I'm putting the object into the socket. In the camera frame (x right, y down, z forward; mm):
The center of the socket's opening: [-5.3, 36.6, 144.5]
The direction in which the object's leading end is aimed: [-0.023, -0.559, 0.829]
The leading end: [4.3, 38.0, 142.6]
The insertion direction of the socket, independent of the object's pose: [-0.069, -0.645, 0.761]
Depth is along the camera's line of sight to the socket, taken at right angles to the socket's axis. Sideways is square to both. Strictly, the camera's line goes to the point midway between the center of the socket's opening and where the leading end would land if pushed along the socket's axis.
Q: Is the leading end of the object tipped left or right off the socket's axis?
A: right

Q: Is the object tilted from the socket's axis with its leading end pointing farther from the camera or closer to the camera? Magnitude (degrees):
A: farther, 6°

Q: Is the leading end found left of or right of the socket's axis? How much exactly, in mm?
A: right, 9.4 mm
